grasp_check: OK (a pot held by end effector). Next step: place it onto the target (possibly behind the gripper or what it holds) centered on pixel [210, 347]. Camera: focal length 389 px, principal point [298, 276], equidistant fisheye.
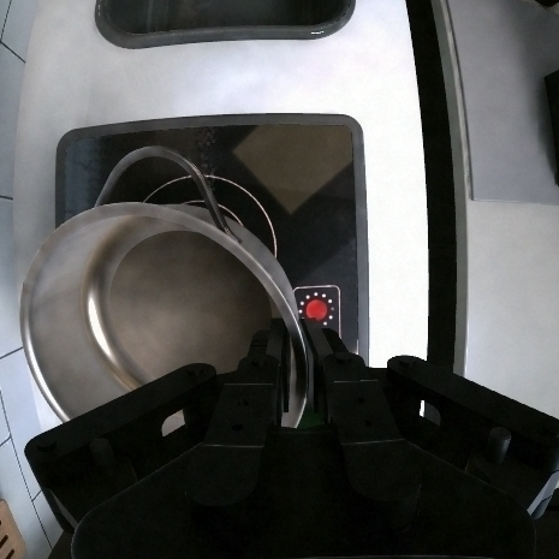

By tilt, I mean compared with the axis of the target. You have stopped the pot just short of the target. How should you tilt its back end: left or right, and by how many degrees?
Right, 10°
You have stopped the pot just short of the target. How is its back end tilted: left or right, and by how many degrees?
Left, 10°
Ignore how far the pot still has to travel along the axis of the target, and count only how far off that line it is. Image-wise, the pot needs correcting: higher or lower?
Lower
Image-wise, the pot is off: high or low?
High
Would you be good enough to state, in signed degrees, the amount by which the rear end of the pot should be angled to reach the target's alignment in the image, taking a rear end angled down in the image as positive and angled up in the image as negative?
-12°
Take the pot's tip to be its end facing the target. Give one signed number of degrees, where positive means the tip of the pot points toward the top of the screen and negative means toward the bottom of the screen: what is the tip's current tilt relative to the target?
12
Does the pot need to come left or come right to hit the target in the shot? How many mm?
Right, 7.3 mm
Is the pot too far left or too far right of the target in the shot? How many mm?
Left, 7.3 mm
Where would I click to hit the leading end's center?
[186, 316]
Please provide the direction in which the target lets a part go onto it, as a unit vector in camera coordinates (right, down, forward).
[-0.12, -0.08, 0.99]
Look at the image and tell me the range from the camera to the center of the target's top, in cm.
23.6 cm
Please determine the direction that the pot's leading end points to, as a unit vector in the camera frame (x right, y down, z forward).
[0.05, -0.28, 0.96]
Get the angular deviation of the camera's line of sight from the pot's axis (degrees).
29
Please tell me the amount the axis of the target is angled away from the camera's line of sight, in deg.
16
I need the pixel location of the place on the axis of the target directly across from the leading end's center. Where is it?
[203, 367]
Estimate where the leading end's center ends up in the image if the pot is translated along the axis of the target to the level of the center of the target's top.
[196, 304]
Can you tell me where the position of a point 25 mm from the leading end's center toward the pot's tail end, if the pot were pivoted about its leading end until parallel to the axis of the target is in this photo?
[177, 327]
